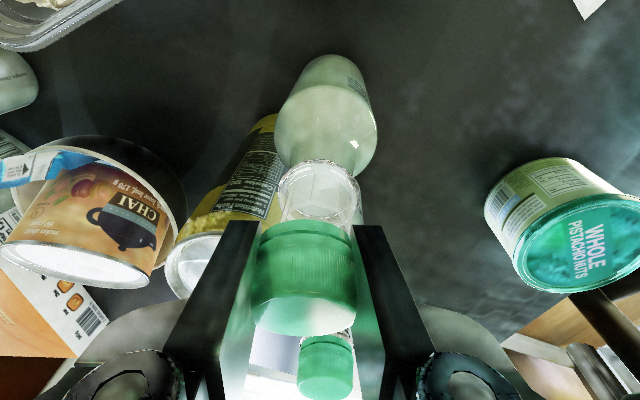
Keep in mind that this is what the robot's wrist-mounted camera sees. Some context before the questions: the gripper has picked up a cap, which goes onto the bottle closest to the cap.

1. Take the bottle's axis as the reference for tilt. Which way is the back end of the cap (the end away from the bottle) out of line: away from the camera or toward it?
Away from the camera
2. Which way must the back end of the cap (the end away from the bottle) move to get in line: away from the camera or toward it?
Toward it
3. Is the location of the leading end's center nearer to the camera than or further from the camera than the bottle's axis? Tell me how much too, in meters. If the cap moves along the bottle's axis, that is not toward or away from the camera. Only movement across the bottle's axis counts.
0.0006 m further
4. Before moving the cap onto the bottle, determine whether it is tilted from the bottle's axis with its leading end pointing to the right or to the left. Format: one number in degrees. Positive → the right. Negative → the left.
-5
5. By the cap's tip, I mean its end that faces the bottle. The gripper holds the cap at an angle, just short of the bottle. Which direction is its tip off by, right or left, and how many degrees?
Left, 5 degrees
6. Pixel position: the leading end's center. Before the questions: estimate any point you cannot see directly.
(305, 248)
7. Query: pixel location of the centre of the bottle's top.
(314, 230)
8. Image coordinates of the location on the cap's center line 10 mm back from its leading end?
(304, 284)
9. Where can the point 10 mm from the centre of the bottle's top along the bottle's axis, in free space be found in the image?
(311, 256)
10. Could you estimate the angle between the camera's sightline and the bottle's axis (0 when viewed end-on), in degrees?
40
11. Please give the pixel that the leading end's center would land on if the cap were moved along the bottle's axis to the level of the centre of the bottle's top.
(308, 231)
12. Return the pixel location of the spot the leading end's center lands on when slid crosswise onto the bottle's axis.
(312, 248)
